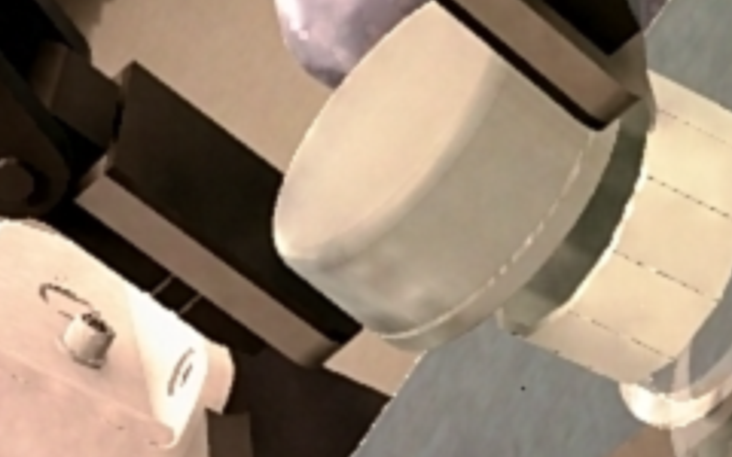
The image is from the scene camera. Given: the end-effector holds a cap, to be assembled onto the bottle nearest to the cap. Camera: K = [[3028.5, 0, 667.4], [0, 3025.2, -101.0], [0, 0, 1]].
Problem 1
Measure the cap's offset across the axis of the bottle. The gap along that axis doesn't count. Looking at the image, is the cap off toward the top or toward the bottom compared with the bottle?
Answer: It's off toward the bottom of the image.
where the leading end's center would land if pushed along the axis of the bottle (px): (541, 227)
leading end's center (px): (498, 207)
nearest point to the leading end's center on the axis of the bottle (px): (528, 177)
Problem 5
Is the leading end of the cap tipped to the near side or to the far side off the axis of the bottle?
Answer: far side
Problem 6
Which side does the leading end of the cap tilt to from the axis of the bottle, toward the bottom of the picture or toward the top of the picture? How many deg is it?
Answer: down, 12°
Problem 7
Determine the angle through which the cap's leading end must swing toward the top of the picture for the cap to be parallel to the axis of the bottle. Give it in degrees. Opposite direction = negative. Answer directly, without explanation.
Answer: 12
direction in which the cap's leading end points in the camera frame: [0.70, 0.61, 0.37]
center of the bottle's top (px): (571, 198)
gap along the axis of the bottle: 5.9 mm
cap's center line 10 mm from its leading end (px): (436, 157)
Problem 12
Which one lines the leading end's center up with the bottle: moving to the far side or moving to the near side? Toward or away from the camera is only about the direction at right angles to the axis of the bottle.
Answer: near side
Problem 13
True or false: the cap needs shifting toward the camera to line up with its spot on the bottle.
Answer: True
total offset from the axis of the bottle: 6.3 mm
